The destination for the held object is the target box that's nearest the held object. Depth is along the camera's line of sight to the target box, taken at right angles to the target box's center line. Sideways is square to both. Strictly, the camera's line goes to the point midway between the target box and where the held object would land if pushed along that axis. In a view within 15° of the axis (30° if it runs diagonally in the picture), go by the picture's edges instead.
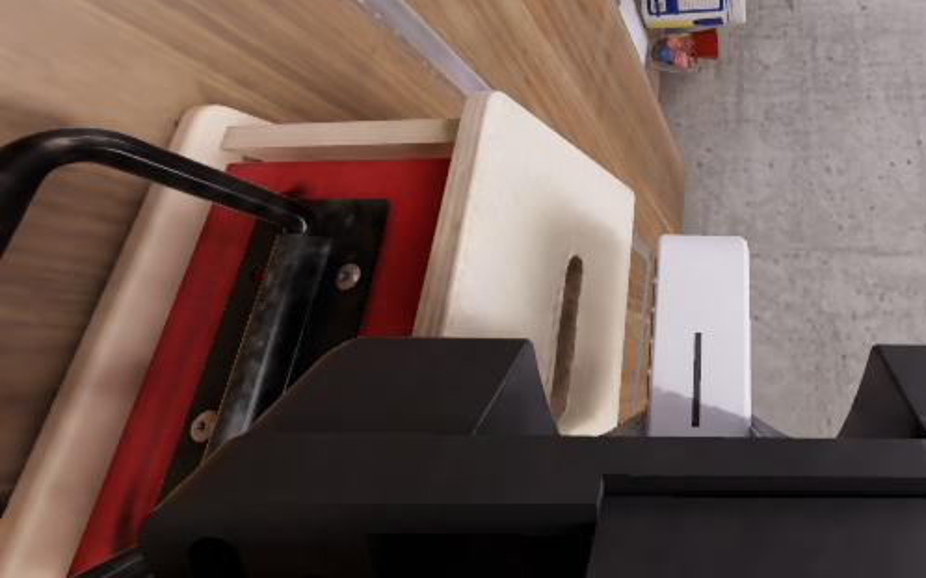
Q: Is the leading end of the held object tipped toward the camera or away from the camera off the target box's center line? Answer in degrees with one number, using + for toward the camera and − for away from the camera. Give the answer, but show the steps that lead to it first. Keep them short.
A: If it were straight, the held object would be seen about 77° from end-on
It's seen about 86° from end-on
Its tail end leans 86 - 77 = 9° away from the camera, so its leading end points toward the camera
Final answer: 9
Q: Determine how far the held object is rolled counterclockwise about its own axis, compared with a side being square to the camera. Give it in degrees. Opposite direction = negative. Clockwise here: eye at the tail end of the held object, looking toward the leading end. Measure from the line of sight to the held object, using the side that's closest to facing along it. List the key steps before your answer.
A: Across its leading end, its midline runs from [652, 484] to [665, 249]
Square to the camera, that would run from [651, 487] to [665, 251]
So it's rolled about 6° counterclockwise
Final answer: 6
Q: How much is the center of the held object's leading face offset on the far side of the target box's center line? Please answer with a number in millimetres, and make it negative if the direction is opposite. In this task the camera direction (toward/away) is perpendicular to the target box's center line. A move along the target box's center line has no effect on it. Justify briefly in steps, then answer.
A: Leading end at [659, 357], target box at [568, 332]
Gap along the axis ≈ 41.0 mm
Pushed straight on, it lands at [552, 353]
Its miss has a component of 12.0 px toward the camera
Scale that way ≈ 1.1 px/mm
Offset = 12.0 / 1.1 = 10.9 mm
Final answer: -10.9
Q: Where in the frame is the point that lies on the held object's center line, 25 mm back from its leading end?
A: [728, 358]
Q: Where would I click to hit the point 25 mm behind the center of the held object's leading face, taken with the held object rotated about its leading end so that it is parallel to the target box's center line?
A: [727, 359]
